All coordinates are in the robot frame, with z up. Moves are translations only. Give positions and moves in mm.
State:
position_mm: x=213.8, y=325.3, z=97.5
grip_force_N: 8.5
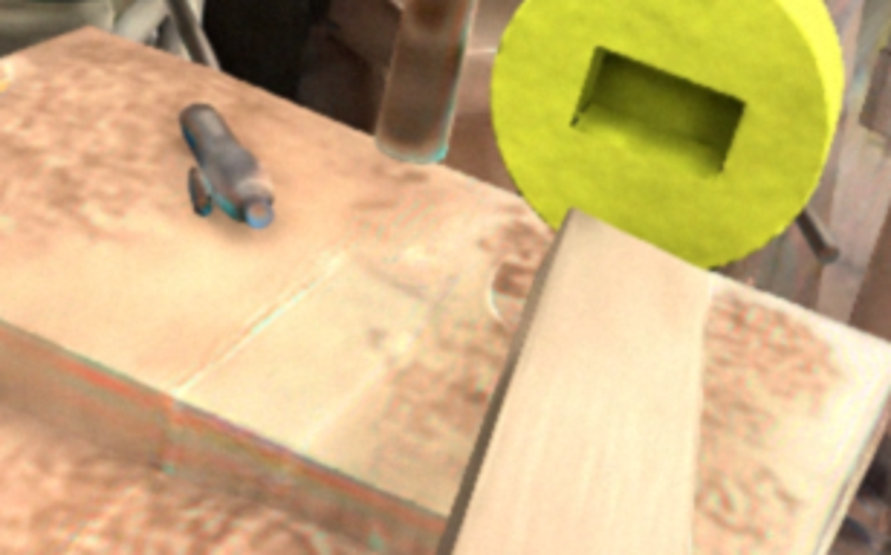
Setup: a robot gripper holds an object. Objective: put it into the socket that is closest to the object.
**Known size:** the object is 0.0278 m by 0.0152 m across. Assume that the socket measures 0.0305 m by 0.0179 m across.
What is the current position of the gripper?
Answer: x=213.8, y=325.3, z=97.5
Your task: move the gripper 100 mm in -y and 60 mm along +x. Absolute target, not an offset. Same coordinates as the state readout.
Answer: x=273.8, y=225.3, z=97.5
